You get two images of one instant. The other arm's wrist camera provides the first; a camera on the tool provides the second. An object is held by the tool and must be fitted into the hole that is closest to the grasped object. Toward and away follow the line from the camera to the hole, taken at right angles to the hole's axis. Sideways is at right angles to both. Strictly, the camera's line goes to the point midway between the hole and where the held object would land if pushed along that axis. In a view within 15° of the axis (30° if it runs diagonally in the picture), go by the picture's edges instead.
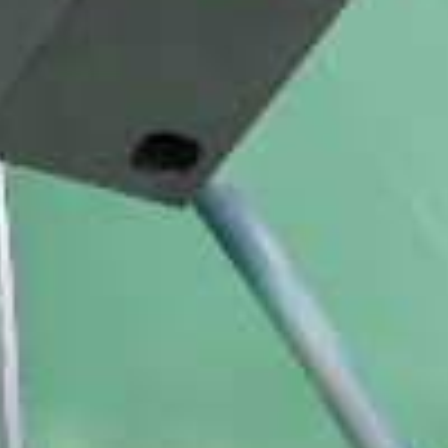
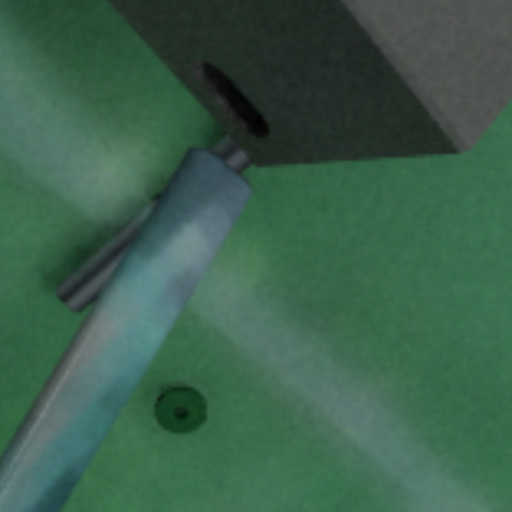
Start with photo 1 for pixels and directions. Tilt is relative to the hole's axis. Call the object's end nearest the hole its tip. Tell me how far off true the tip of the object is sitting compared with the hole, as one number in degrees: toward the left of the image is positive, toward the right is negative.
6°
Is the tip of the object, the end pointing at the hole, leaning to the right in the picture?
No
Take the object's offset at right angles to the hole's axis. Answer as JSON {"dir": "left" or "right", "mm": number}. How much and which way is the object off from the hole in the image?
{"dir": "right", "mm": 3}
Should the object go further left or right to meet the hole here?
left
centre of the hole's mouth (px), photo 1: (166, 155)
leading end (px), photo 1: (213, 194)
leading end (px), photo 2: (223, 166)
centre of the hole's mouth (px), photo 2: (231, 100)
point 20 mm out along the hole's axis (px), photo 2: (117, 238)
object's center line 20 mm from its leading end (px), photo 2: (130, 319)
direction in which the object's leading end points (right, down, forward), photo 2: [0.52, -0.85, 0.04]
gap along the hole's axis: 6 mm
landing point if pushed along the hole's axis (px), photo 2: (257, 124)
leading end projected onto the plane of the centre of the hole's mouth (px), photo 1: (190, 155)
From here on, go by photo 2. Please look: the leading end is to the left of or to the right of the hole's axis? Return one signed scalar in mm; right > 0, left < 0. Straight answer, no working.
+4
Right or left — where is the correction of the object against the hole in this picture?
Left
